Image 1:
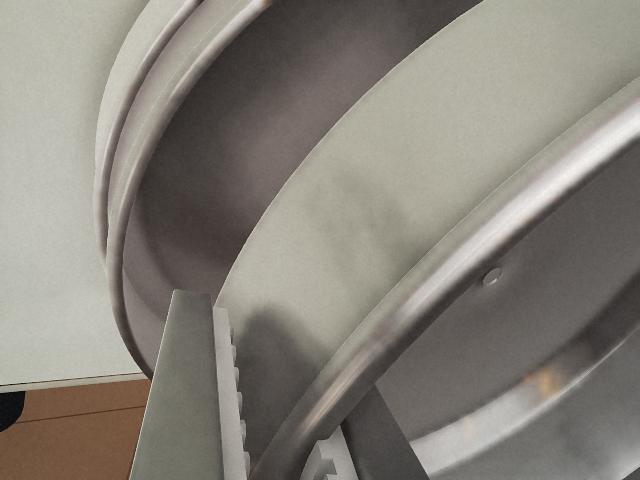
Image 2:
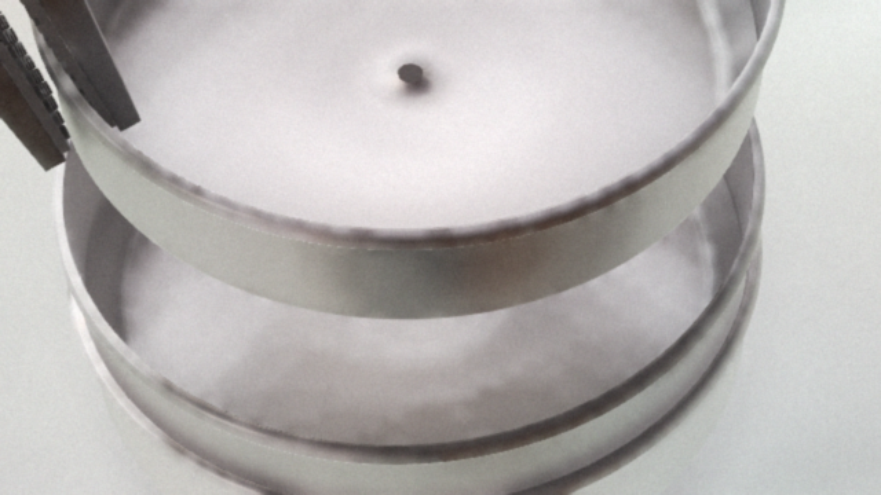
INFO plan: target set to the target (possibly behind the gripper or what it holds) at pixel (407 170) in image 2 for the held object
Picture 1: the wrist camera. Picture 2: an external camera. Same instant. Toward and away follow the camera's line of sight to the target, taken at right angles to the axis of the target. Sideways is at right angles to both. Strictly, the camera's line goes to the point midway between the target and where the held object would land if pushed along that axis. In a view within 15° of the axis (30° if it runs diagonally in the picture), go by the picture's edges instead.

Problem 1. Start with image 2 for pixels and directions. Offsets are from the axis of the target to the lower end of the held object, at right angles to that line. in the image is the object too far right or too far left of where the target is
too far right
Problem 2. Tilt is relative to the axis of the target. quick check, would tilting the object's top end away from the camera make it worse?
no
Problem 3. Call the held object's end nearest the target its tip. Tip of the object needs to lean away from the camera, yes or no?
No
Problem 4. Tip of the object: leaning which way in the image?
Left
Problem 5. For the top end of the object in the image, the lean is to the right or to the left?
right
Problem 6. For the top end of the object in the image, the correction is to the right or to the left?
left
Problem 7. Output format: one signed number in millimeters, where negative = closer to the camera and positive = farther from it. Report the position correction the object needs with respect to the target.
-6.8
